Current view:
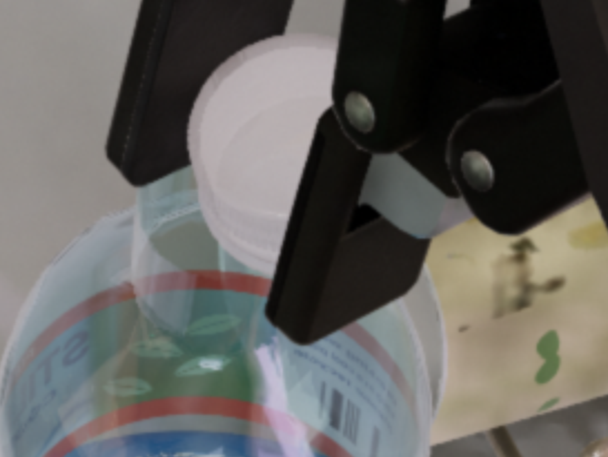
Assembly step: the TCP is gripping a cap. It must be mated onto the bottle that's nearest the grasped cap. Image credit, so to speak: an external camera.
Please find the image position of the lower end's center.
[308, 178]

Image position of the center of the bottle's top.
[228, 205]

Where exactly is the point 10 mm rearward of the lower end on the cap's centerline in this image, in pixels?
[298, 142]

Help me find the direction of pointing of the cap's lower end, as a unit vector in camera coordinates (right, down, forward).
[0.22, 0.42, 0.88]

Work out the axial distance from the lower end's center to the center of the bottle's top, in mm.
14.1

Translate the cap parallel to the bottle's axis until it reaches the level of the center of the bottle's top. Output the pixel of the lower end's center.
[302, 244]

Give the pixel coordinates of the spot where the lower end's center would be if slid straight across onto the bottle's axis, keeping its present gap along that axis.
[233, 139]

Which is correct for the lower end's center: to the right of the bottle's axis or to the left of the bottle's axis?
right

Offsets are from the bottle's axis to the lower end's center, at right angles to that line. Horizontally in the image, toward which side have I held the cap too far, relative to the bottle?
The right.

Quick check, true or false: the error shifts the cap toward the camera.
True

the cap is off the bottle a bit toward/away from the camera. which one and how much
toward, 5.4 mm

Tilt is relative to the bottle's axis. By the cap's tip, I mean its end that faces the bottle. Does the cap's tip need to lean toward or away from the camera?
It needs to lean toward the camera.

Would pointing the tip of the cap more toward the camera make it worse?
No

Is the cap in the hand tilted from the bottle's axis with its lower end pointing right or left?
right
